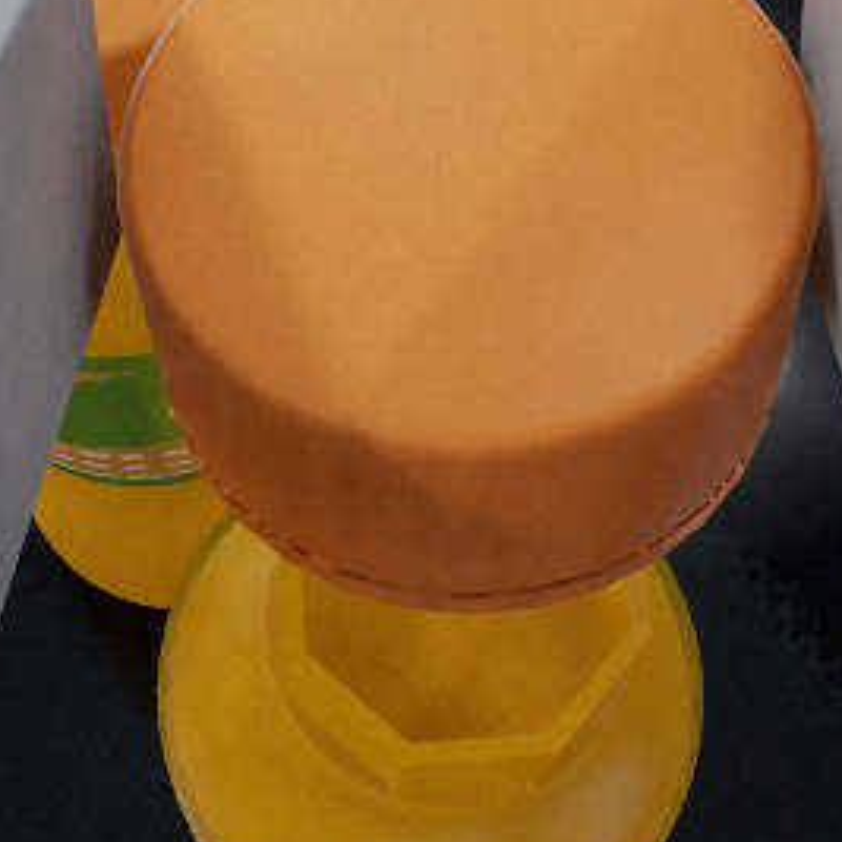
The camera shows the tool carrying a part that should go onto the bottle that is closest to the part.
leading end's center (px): [470, 324]
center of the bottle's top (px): [462, 574]
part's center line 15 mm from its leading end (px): [468, 165]
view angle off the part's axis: 29°
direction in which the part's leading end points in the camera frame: [0.03, 0.53, 0.85]
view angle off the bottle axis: 14°

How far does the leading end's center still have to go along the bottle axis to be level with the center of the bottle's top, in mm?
Can't tell exactly from nearly end-on: probably 31 to 45 mm. A look from the side would settle it.
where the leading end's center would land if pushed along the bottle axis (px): [433, 507]

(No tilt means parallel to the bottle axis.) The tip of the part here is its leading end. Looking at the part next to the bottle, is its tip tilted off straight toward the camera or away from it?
Its tip is tilted off toward the camera.

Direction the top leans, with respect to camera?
Away from the camera.

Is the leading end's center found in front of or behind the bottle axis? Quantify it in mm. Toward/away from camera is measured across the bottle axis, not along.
behind, 4.1 mm

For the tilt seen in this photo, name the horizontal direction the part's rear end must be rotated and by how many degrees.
Right, 6°

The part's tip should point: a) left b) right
a

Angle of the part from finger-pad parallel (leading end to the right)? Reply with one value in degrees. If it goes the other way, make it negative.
0
